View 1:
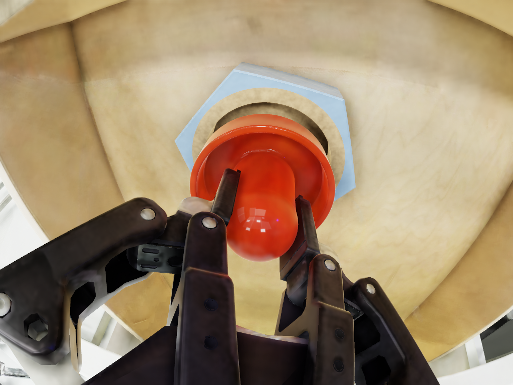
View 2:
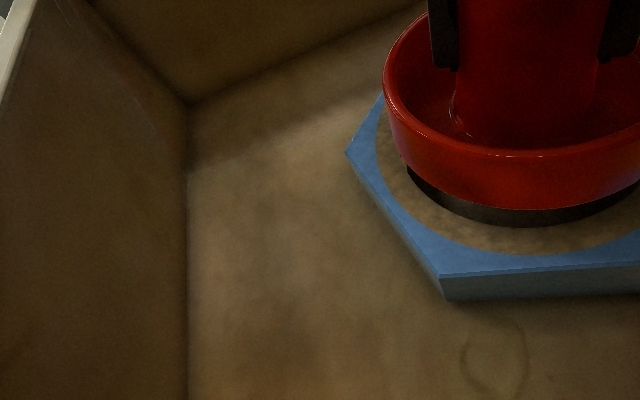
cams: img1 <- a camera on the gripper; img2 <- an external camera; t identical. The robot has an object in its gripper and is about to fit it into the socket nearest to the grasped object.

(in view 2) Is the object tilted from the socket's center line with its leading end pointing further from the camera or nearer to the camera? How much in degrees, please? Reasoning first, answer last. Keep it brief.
Leading end at [518, 107]
30 mm back along its center line: [528, 13]
If it were straight, that would be at [524, 24]
The difference has a component of 10.7 px further from the camera
At about 2.95 px/mm, that's 10.7 / 2.95 = 3.6 mm
Its back end leans asin(3.6 / 30) = 7° that way, so its leading end points nearer to the camera
Answer: Nearer, 7°
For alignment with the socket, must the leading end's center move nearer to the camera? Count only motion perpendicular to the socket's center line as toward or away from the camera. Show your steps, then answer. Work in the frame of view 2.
View 2: leading end at [518, 107], socket at [516, 119]
View 1: leading end at [263, 177], socket at [266, 163]
Let g be the gap along the axis, d the offset away from view 2's camera, and s the offset to the right in view 2
s ≈ 0.3 mm
In view 2 it looks 3.4 mm out along the axis: 0.62 g + 0.78 d = 3.4
In view 1 it looks 7.9 mm out along the axis: 0.54 g - 0.8 d + 0.26 s = 7.9
Solving: g = 9.6 mm, d = -3.3 mm
Answer: No
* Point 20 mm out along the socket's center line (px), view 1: [263, 184]
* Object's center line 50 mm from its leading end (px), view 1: [258, 239]
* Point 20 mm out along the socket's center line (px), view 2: [519, 74]
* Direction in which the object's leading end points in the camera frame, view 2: [0.30, 0.58, 0.76]
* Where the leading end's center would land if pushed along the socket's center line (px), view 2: [517, 128]
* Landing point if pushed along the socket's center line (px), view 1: [264, 168]
